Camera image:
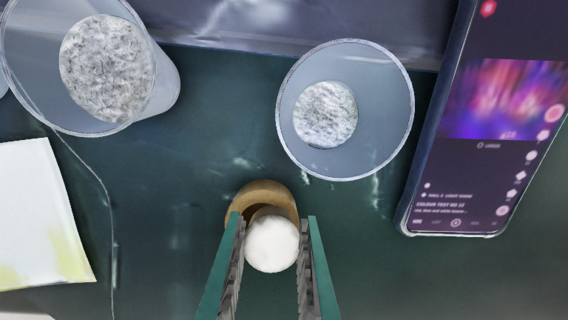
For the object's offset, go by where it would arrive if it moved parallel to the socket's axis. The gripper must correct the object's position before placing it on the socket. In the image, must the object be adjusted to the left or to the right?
To the left

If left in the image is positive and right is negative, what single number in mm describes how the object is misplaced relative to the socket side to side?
-6.2 mm

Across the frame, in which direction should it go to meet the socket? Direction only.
left

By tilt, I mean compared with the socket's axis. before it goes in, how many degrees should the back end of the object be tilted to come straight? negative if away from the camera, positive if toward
-4°
